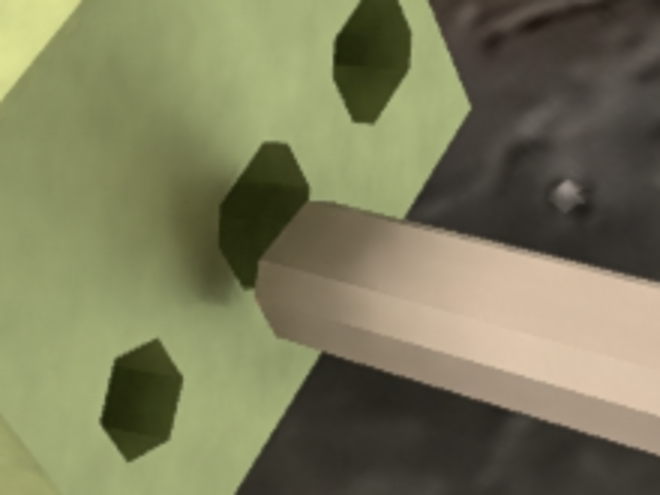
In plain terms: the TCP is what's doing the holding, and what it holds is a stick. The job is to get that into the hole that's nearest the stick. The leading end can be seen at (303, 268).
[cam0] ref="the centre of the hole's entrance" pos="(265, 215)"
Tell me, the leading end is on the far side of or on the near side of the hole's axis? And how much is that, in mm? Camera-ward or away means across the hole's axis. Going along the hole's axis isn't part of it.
3.2 mm to the near side

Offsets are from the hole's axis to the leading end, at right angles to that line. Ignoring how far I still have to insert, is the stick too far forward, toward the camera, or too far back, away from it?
It's too far forward.

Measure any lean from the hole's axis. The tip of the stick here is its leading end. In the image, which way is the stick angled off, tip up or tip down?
Tip up

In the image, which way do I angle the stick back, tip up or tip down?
Tip down

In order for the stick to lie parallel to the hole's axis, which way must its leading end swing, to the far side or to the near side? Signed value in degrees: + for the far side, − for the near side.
-3.2

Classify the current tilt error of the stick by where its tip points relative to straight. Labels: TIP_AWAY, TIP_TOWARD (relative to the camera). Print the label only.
TIP_AWAY

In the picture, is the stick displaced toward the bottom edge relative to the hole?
Yes

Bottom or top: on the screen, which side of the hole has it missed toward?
bottom
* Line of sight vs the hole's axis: 53.4°
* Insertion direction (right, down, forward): [-0.85, -0.14, 0.51]

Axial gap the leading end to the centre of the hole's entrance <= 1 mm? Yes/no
No
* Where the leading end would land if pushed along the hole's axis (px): (235, 259)
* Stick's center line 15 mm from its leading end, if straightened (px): (472, 292)
